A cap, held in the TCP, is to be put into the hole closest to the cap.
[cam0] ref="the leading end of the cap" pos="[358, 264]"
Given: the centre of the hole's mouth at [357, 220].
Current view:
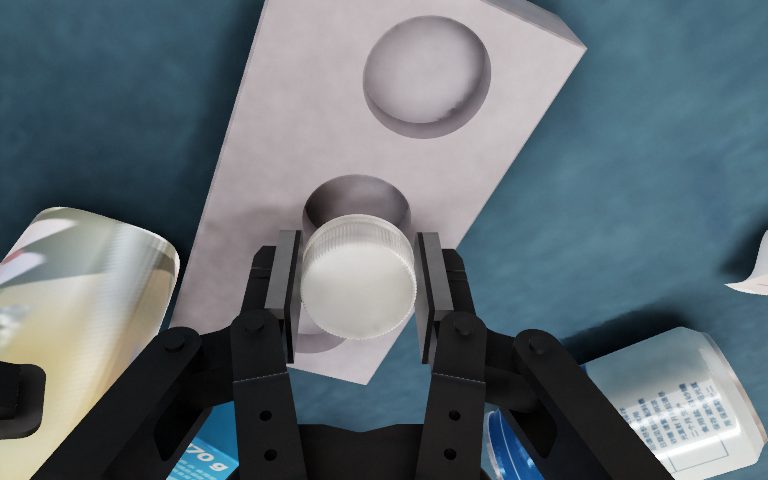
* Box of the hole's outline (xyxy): [302, 174, 411, 261]
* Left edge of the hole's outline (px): [302, 221]
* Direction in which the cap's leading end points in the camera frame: [-0.05, -0.46, 0.89]
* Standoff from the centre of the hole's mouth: 16.5 mm
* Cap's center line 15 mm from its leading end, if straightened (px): [358, 296]
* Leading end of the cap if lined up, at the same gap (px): [357, 251]

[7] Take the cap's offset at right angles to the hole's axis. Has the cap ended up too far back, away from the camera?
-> Yes

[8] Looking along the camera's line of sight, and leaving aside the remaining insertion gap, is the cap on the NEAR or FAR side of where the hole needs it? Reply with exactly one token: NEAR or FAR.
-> FAR

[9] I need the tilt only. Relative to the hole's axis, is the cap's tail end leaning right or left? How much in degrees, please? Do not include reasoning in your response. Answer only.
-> 0°

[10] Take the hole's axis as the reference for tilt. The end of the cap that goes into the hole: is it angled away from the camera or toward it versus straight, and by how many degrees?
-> Away from the camera, 11°

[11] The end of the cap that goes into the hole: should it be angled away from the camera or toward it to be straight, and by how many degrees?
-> Toward the camera, 11°

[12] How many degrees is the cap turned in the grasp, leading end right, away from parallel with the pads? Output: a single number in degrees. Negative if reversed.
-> 0
